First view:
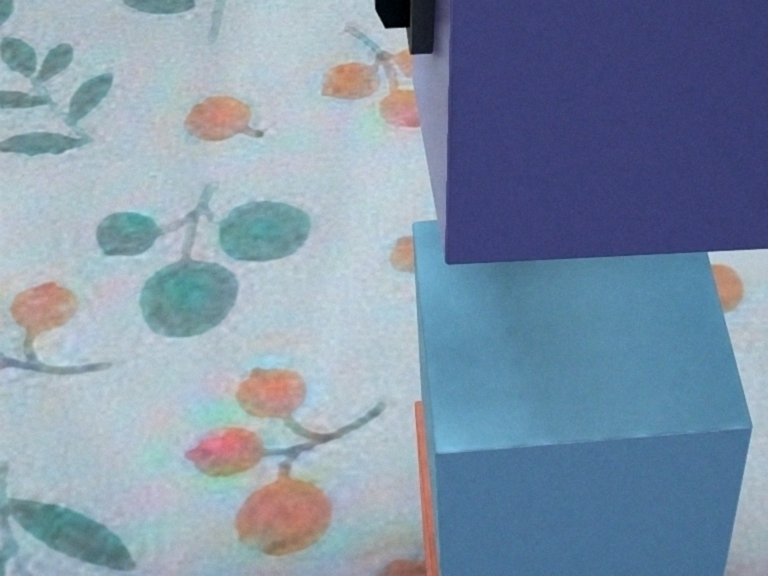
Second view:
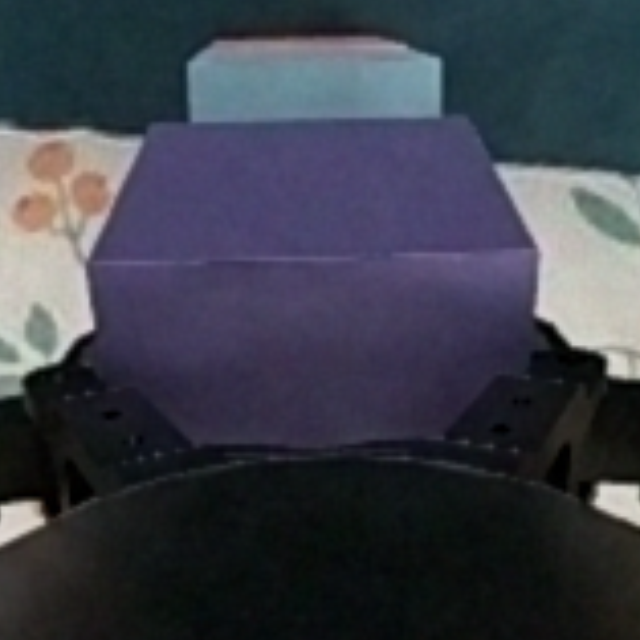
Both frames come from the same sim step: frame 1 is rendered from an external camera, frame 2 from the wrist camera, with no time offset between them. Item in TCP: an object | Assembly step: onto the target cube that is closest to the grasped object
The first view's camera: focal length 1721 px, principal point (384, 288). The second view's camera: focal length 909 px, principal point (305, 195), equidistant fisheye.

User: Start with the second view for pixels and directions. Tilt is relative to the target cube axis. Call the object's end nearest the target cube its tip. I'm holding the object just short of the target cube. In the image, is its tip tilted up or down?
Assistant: Up
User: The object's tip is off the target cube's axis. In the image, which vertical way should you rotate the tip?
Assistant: Down
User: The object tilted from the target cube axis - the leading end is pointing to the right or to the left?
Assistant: Right
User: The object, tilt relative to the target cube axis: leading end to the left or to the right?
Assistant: Right
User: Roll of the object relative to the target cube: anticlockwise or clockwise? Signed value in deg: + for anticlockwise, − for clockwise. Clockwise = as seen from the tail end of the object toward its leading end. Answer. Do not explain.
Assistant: 1
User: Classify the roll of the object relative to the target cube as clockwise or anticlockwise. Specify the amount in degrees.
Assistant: 1° anticlockwise
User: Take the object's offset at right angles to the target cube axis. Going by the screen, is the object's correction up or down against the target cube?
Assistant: The correction is up on the screen.
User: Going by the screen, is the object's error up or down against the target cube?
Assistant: The error is down on the screen.
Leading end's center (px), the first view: (590, 159)
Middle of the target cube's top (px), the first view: (572, 317)
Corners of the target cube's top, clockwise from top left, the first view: (409, 219), (694, 195), (755, 427), (434, 454)
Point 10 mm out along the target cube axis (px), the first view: (573, 288)
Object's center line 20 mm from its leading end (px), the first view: (596, 80)
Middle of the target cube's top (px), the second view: (318, 186)
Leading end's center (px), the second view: (313, 261)
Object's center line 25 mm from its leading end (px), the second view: (314, 314)
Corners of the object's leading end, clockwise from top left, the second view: (149, 123), (467, 113), (456, 380), (178, 388)
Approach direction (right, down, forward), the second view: [-0.06, -0.21, 0.98]
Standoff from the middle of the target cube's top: 40.8 mm
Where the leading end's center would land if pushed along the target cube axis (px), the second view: (303, 221)
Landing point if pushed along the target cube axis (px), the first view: (583, 283)
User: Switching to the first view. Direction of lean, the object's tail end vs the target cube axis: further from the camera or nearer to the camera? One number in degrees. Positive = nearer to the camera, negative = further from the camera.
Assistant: -11
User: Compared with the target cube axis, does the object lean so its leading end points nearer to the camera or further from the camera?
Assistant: Nearer
